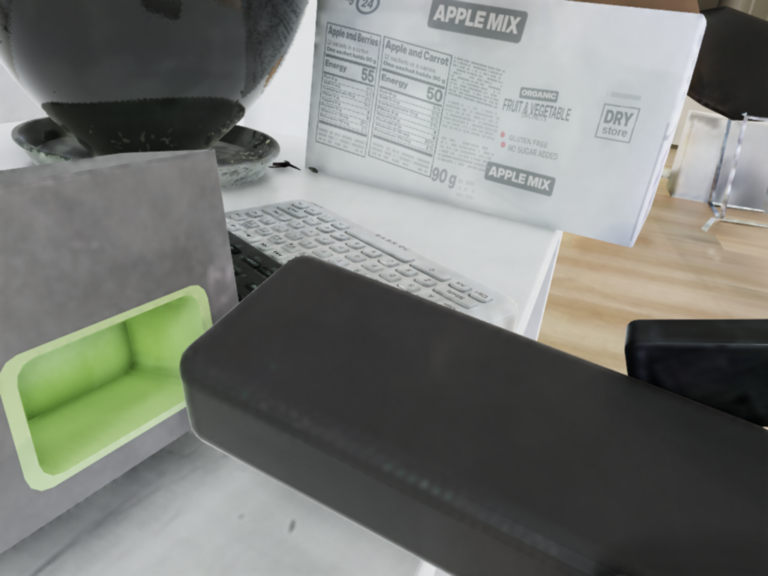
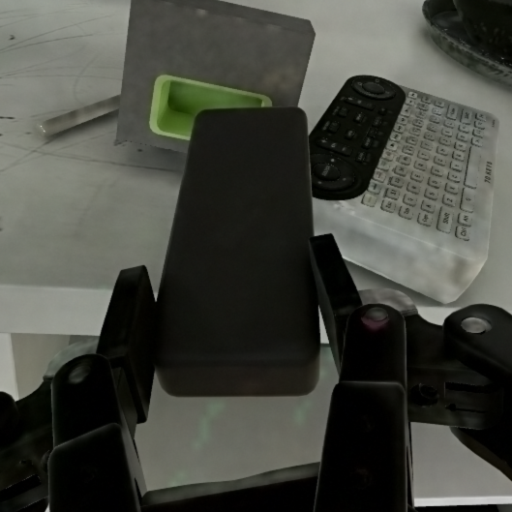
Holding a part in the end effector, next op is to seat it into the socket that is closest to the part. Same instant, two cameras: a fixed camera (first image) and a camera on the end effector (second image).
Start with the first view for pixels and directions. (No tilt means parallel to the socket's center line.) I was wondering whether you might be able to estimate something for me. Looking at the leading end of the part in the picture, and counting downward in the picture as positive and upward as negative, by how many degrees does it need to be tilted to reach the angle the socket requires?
+13.3°
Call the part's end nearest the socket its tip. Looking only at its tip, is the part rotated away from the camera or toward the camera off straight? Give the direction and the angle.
Toward the camera, 10.9°
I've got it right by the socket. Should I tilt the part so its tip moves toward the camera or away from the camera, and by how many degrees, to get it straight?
Tip away from the camera, 10.9°
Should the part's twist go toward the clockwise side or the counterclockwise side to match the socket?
clockwise
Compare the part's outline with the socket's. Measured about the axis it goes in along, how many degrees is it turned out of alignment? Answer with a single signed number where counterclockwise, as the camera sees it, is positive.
+15.0 degrees
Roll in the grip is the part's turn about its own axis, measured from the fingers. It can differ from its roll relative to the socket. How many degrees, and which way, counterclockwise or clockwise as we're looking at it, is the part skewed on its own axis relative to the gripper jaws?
3.1 degrees clockwise
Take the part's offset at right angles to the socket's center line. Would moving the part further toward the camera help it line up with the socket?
Yes
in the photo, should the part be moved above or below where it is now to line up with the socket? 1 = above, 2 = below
2
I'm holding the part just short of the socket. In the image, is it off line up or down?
up
